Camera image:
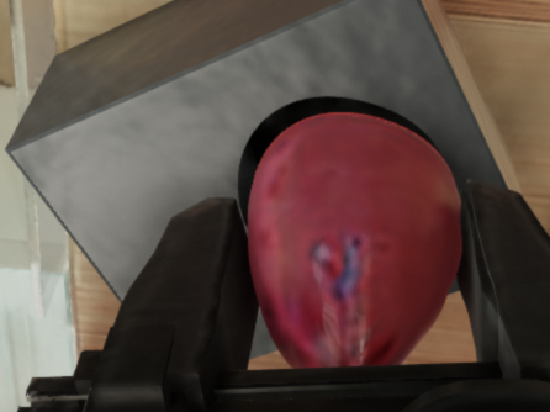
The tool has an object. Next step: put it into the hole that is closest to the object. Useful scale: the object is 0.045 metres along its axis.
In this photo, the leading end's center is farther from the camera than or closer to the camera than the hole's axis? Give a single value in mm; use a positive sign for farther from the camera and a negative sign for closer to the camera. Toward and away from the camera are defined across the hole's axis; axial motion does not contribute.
2.3

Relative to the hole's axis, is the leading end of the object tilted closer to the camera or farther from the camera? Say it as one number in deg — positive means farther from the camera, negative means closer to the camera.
4.3

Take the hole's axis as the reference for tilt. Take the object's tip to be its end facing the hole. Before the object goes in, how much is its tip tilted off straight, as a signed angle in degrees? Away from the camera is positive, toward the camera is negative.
+4.3°

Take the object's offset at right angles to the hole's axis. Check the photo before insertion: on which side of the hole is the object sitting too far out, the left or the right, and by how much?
The right, 2.0 mm

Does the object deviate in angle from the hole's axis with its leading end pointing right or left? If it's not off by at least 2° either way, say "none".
none
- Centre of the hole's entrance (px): [336, 191]
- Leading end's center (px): [347, 208]
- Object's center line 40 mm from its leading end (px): [349, 340]
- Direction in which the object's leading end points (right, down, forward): [0.09, -0.46, 0.89]
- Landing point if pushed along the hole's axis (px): [347, 200]
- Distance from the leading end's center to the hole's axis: 3.1 mm
